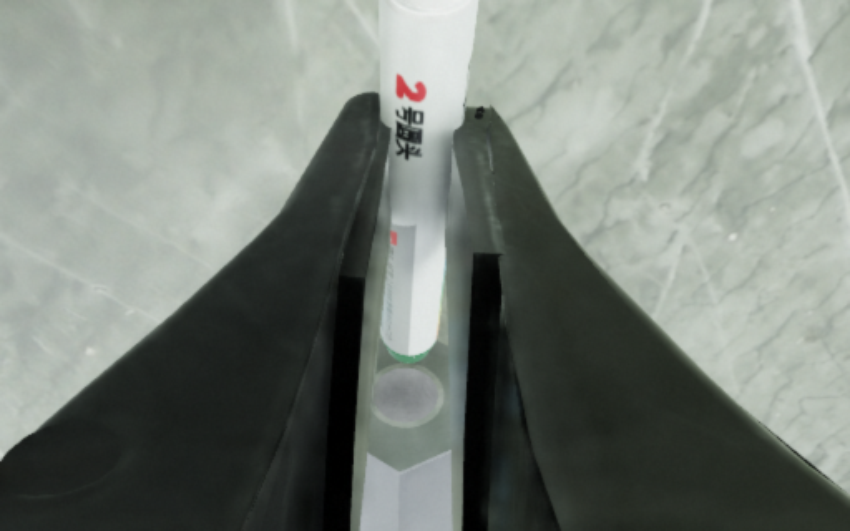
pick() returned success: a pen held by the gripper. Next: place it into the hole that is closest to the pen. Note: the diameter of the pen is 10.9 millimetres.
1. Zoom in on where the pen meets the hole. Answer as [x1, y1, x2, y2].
[200, 130, 570, 500]
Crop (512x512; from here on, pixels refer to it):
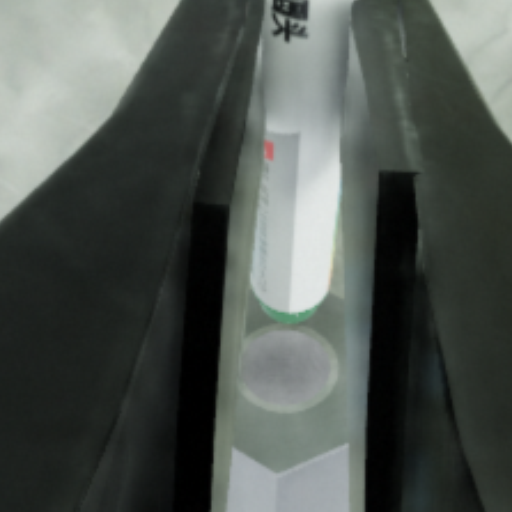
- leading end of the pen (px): (289, 295)
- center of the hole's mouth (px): (285, 366)
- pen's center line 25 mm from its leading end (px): (293, 223)
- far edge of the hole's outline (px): (286, 329)
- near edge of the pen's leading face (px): (288, 325)
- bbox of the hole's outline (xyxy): [240, 329, 330, 405]
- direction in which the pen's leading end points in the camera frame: [-0.04, 0.44, 0.90]
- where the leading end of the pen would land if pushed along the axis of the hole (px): (288, 325)
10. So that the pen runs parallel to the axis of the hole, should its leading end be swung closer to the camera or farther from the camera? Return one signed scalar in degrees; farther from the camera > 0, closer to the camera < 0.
-16
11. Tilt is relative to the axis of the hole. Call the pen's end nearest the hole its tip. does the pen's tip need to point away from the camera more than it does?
no
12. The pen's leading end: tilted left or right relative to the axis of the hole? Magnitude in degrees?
0°
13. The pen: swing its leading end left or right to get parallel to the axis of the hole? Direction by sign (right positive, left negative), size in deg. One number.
0
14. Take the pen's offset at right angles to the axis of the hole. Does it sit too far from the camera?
Yes.
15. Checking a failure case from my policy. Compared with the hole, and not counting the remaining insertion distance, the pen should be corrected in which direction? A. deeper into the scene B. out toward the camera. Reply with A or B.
B
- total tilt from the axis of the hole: 16°
